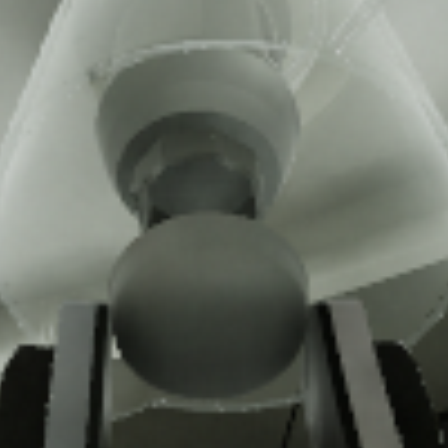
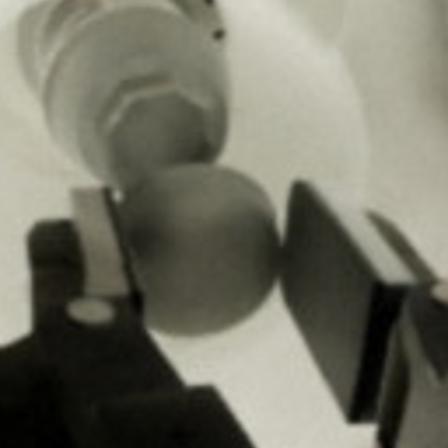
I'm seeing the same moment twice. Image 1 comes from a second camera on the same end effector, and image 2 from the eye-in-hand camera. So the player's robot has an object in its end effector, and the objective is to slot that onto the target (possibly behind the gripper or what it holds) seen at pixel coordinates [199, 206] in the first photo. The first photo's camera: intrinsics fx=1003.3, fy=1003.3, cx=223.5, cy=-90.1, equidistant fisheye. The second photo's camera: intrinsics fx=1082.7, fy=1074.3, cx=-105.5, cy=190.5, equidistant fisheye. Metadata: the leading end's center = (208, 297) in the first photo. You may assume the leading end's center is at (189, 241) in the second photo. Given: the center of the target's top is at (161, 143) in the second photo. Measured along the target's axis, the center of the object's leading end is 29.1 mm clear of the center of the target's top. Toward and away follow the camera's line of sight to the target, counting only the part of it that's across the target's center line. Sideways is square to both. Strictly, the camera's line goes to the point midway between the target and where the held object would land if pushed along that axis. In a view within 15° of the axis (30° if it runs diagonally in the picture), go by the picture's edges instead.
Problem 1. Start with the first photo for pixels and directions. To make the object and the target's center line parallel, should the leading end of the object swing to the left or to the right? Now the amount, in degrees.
right, 1°

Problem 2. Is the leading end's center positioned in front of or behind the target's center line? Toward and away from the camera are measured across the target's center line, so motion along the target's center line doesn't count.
in front

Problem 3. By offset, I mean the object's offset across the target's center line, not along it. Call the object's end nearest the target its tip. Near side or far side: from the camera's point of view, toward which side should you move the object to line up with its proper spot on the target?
Far side

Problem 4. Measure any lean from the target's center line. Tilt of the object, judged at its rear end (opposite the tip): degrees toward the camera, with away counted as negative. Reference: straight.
8°

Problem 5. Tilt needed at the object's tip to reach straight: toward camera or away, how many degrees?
Toward, 8°

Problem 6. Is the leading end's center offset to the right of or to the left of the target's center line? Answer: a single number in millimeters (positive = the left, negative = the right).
-1

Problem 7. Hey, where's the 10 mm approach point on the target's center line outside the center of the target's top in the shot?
(200, 242)

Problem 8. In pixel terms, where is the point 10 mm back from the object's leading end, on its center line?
(211, 337)

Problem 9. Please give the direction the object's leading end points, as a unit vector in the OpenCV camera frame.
[-0.06, -0.23, 0.97]

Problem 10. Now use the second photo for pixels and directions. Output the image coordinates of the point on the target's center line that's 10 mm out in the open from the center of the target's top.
(172, 164)

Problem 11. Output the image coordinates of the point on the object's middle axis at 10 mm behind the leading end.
(201, 278)

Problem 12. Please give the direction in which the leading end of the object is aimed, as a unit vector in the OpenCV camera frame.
[0.04, -0.54, 0.84]

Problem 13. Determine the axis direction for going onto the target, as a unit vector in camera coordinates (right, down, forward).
[0.03, -0.42, 0.91]

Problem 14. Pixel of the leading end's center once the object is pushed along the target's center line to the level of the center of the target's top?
(157, 170)

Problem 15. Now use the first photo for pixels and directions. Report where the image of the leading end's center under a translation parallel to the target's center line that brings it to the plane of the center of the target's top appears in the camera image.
(204, 181)
